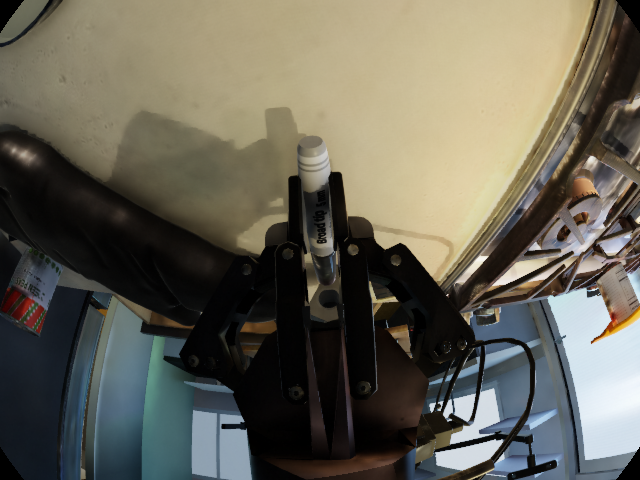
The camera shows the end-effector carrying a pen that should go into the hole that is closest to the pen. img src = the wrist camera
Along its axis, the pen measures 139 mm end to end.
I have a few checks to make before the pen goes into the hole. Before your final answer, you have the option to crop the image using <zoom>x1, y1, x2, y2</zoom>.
<zoom>280, 210, 380, 310</zoom>
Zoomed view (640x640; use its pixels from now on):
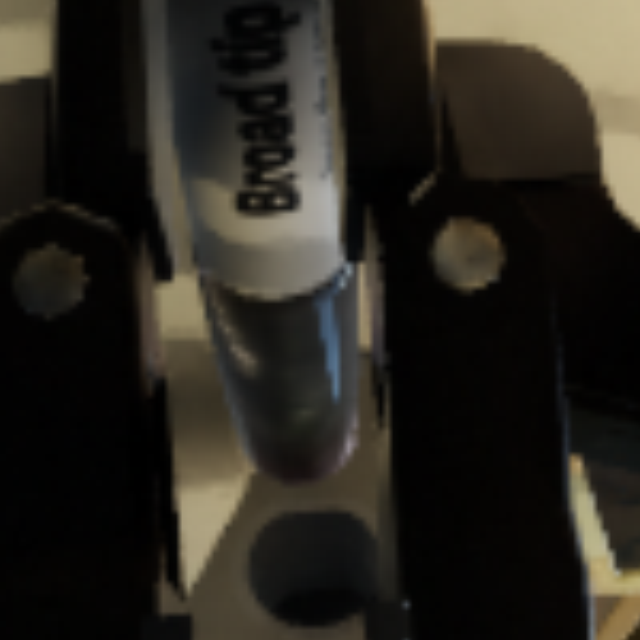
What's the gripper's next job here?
Tilt the pen's back end 3° away from the viewer, pivoting on its leading end. Shift the pen 8 mm toward the viewer. Then guide it straight in.
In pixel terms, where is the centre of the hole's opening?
(314, 565)
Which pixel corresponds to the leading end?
(297, 436)
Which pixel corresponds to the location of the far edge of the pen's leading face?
(291, 387)
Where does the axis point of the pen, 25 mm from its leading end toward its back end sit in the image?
(287, 347)
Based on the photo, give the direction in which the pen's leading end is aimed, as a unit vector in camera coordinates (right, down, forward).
[0.07, 0.57, 0.82]
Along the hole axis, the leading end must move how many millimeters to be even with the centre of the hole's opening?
26 mm
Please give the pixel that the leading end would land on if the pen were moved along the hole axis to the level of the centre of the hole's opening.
(308, 519)
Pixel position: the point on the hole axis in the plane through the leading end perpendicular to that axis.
(304, 485)
